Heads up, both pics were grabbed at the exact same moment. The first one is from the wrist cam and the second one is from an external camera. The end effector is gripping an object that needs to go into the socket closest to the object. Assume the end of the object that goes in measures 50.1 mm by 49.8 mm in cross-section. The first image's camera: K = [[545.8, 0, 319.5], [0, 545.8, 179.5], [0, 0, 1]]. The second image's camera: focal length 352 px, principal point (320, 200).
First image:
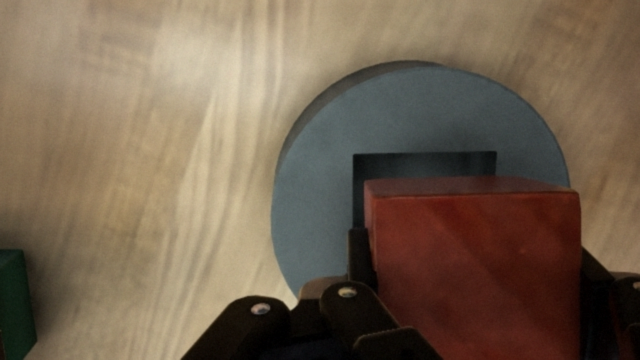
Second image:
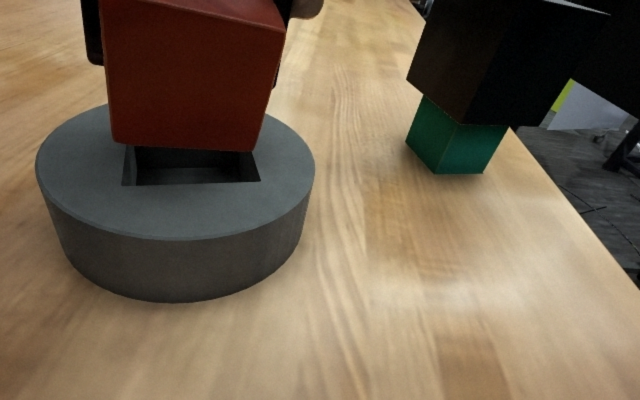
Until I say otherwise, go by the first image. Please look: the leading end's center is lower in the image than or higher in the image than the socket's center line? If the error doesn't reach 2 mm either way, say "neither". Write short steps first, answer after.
Leading end at (439, 250), socket at (422, 221)
Gap along the axis ≈ 16.4 mm
Pushed straight in, it lands at (428, 232)
Its miss has a component of 11.6 px down in the image
Scale that way ≈ 2.6 px/mm
Offset = 11.6 / 2.6 = 4.5 mm
Answer: Lower
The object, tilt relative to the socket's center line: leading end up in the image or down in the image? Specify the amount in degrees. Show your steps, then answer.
Leading end at (439, 250)
50 mm back along its center line: (475, 296)
If it were straight, that would be at (493, 332)
The difference has a component of 34.5 px up in the image
At about 3.68 px/mm, that's 34.5 / 3.68 = 9.4 mm
Its back end leans asin(9.4 / 50) = 11° that way, so its leading end points down in the image
Answer: 11 degrees down
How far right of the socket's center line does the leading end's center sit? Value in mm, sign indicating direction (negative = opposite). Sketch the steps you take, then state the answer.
Leading end at (439, 250), socket at (422, 221)
Gap along the axis ≈ 16.4 mm
Pushed straight in, it lands at (428, 232)
Its miss has a component of 5.9 px right
Scale that way ≈ 2.74 px/mm
Offset = 5.9 / 2.74 = 2.2 mm
Answer: +2.2
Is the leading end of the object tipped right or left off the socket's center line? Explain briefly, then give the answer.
Leading end at (439, 250)
50 mm back along its center line: (475, 296)
If it were straight, that would be at (493, 332)
The difference has a component of 20.0 px left
At about 4.04 px/mm, that's 20.0 / 4.04 = 5.0 mm
Its back end leans asin(5.0 / 50) = 6° that way, so its leading end points right
Answer: Right
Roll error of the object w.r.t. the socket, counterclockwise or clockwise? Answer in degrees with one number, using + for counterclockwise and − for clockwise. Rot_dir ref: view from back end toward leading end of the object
+1
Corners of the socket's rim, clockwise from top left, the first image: (352, 153), (497, 150), (487, 283), (352, 288)
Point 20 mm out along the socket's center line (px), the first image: (437, 242)
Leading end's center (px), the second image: (184, 108)
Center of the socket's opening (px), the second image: (191, 148)
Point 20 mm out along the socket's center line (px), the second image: (190, 105)
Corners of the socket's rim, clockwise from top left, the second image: (129, 118), (241, 121), (261, 181), (120, 186)
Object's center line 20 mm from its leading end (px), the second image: (188, 64)
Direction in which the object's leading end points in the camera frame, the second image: [-0.34, 0.64, 0.69]
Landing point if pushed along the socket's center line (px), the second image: (186, 142)
